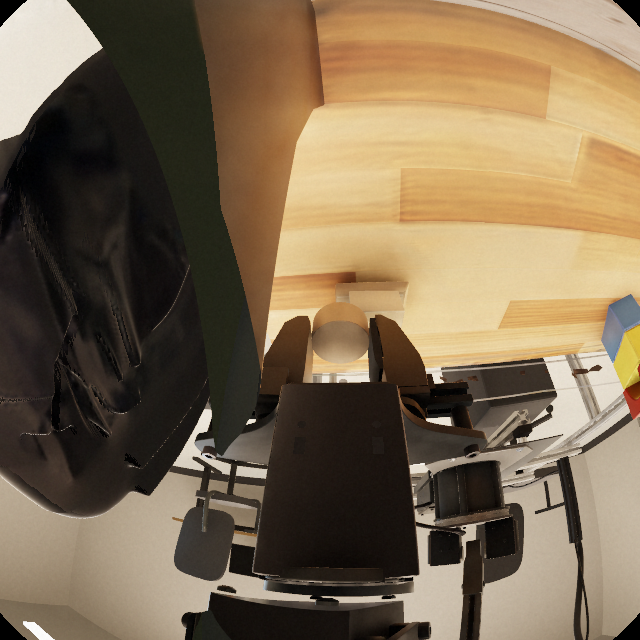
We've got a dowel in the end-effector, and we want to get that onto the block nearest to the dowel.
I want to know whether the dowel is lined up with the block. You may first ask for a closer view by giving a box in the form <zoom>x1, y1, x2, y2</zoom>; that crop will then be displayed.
<zoom>180, 220, 430, 470</zoom>
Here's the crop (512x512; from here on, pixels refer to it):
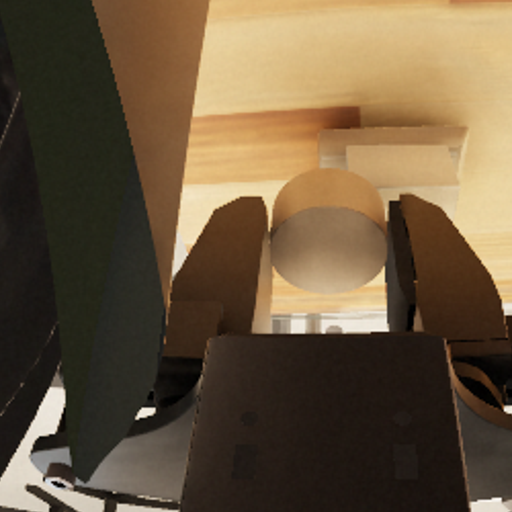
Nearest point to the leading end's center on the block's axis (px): (403, 252)
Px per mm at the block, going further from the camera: 2.4
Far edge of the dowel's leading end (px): (332, 254)
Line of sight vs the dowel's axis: 39°
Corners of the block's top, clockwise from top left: (346, 187), (461, 186), (446, 256), (346, 257)
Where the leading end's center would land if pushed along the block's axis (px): (328, 184)
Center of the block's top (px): (400, 224)
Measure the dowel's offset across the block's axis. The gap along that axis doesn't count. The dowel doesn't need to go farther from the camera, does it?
Yes, it does.
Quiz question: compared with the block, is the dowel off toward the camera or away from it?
Toward it
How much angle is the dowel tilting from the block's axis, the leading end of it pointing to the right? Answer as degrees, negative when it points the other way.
-1
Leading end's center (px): (328, 213)
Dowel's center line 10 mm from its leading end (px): (328, 240)
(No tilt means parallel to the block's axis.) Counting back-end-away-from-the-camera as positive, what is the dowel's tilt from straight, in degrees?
-10 degrees
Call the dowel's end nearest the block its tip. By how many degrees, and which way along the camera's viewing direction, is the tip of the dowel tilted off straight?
10° away from the camera
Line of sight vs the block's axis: 51°
